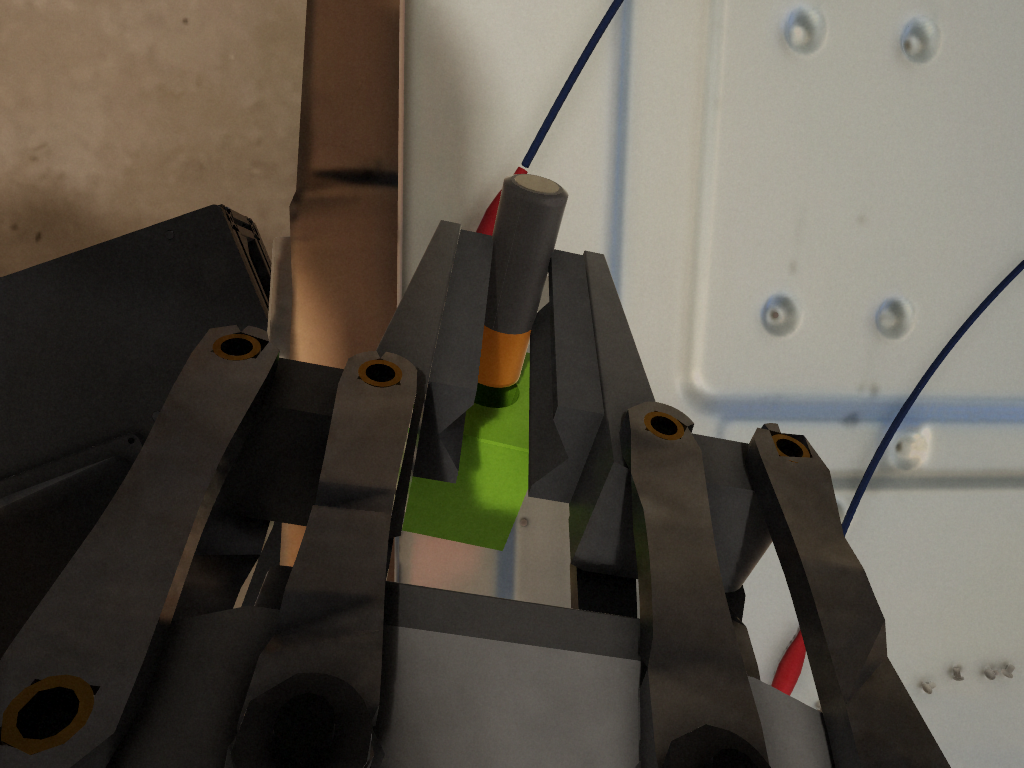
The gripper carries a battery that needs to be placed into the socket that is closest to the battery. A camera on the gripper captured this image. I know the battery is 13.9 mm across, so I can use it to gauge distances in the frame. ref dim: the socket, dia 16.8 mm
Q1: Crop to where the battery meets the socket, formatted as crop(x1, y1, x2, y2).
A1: crop(330, 210, 590, 470)
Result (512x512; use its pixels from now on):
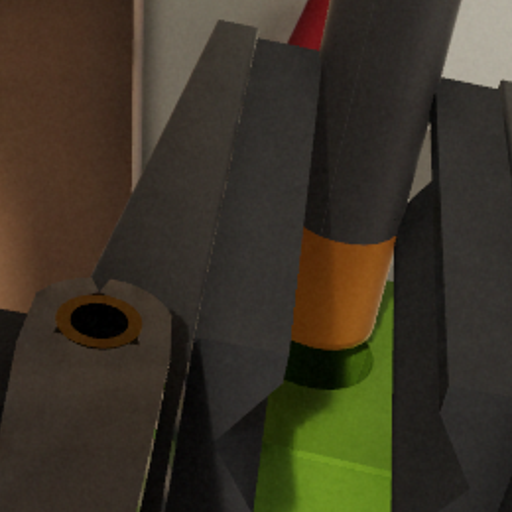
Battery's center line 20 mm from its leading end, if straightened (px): (358, 196)
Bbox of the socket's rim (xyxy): [245, 306, 373, 390]
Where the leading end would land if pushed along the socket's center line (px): (313, 337)

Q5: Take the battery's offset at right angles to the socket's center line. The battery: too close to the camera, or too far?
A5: Too far
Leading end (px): (317, 327)
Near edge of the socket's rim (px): (297, 384)
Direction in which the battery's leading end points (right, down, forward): [-0.21, 0.79, 0.57]
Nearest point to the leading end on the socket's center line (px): (313, 336)
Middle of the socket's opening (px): (310, 346)
